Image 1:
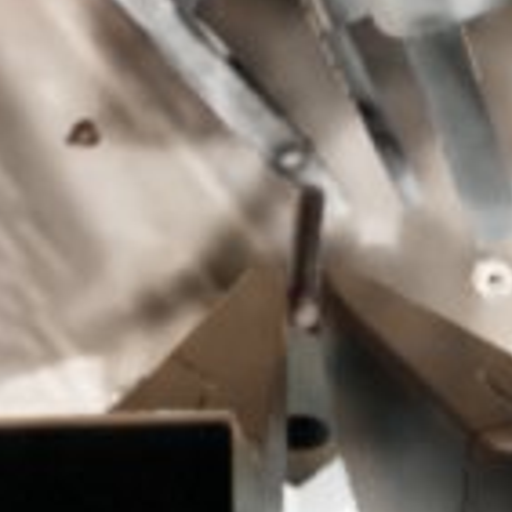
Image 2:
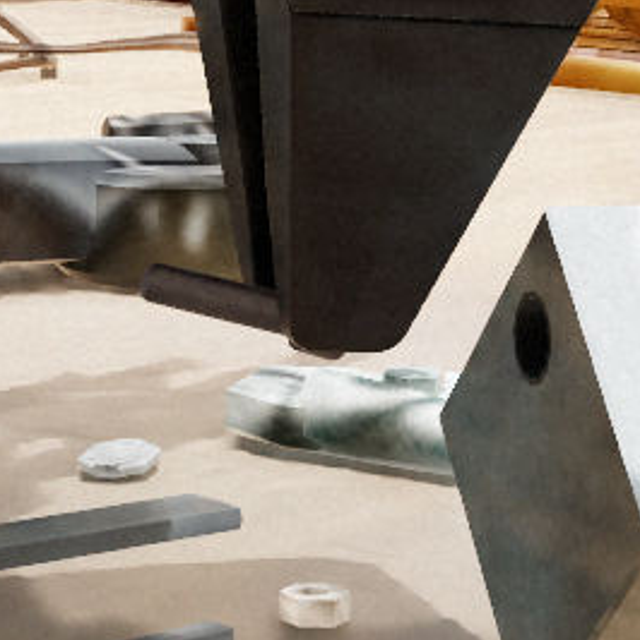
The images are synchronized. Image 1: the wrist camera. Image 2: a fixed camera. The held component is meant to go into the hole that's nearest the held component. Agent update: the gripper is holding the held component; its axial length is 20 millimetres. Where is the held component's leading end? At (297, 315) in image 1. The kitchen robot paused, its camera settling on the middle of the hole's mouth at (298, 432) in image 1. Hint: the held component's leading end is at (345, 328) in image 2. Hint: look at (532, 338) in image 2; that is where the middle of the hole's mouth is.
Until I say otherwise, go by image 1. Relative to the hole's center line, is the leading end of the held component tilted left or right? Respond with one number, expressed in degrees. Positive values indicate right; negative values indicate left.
-4
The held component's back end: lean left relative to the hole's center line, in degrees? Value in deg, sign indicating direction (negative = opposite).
-4
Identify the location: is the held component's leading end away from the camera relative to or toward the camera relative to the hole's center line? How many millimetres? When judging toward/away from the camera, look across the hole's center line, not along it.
Toward, 1.7 mm
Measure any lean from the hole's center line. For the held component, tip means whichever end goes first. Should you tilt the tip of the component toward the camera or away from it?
toward
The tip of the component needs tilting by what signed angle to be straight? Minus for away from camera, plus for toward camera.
+14°
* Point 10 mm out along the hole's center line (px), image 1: (299, 371)
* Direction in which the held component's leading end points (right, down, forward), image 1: [-0.04, 0.86, 0.51]
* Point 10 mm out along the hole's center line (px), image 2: (436, 341)
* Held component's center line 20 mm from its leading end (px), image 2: (147, 281)
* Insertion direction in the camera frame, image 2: [0.93, 0.00, 0.37]
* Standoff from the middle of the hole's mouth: 19.6 mm
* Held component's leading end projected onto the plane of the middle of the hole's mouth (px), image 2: (534, 322)
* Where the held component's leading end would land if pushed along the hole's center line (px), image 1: (296, 438)
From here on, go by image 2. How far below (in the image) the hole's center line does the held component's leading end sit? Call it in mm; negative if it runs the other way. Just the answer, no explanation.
-1.6
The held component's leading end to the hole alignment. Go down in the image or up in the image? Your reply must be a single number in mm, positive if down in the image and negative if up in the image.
+1.6
